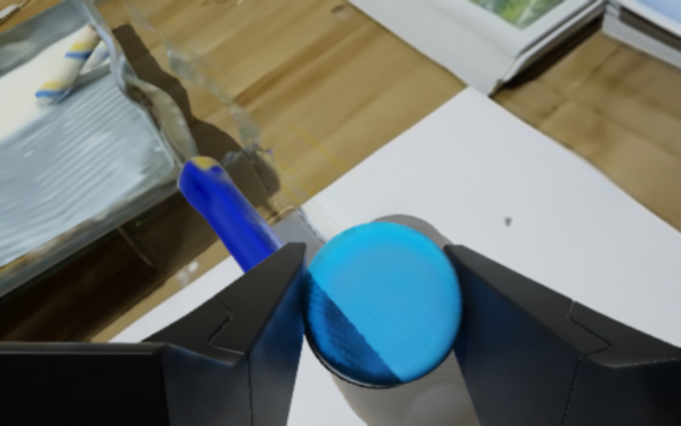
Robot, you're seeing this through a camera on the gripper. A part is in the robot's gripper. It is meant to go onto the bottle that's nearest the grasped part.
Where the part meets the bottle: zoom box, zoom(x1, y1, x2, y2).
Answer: zoom(180, 96, 510, 426)
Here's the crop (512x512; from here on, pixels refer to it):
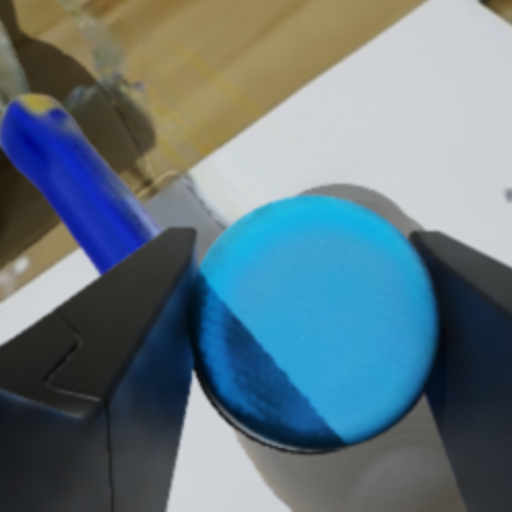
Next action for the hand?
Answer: Swing the part's back end 11 degrees left and 16 degrees farther from the camera, pivoting on its bottom. Move the part 8.1 mm right and 14.6 mm farther from the camera. Then guide it straight on.
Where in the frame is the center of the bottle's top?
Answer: (334,252)
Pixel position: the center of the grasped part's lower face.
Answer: (302,333)
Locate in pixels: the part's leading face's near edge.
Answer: (331,452)
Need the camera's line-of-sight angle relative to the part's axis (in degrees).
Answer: 11 degrees
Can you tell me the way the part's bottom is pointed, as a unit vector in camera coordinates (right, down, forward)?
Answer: [-0.05, 0.33, 0.94]
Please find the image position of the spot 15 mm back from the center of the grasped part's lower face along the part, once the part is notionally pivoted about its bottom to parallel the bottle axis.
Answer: (285,290)
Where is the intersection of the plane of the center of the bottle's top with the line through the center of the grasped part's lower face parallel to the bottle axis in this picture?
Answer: (310,353)
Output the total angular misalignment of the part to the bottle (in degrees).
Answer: 19 degrees
